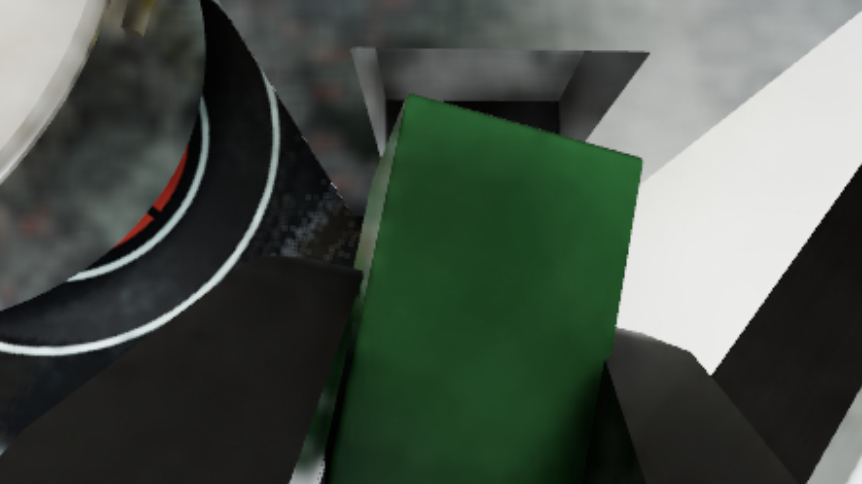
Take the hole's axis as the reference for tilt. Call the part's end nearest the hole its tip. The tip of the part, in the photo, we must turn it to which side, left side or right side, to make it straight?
left
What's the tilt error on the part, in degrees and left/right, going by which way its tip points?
12° right
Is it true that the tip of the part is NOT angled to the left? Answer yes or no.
yes
